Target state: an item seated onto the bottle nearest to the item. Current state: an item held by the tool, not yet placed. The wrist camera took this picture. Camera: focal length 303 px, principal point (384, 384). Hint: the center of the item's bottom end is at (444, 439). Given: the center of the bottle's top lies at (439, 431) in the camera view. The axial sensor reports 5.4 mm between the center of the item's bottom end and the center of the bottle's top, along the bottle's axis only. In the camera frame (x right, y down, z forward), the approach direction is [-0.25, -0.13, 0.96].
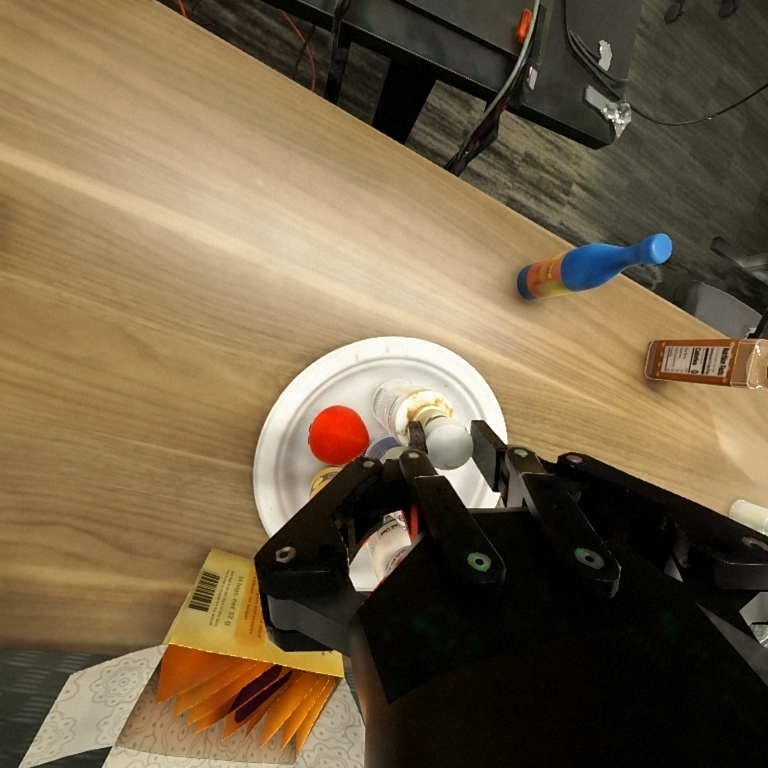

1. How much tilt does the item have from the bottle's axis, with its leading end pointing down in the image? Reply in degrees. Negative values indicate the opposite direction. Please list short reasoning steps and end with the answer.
Leading end at (444, 439)
10 mm back along its center line: (448, 447)
If it were straight, that would be at (452, 444)
The difference has a component of 2.5 px down in the image
At about 1.83 px/mm, that's 2.5 / 1.83 = 1.4 mm
Its tail end leans asin(1.4 / 10) = 8° that way, so its leading end points up in the image
Answer: -8
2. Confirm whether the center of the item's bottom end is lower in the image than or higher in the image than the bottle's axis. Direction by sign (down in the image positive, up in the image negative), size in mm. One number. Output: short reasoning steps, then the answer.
Leading end at (444, 439), bottle at (439, 431)
Gap along the axis ≈ 5.4 mm
Pushed straight on, it lands at (440, 436)
Its miss has a component of 4.9 px down in the image
Scale that way ≈ 1.69 px/mm
Offset = 4.9 / 1.69 = 2.9 mm
Answer: 2.9
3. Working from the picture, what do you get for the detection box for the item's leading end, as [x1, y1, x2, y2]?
[420, 416, 468, 460]
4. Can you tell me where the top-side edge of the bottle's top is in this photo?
(439, 413)
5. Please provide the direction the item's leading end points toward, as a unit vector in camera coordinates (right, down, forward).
[-0.02, -0.27, 0.96]
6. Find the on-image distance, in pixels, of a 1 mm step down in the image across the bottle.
1.7
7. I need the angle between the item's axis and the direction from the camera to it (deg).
28°
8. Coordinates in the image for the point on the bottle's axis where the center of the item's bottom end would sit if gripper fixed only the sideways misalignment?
(443, 434)
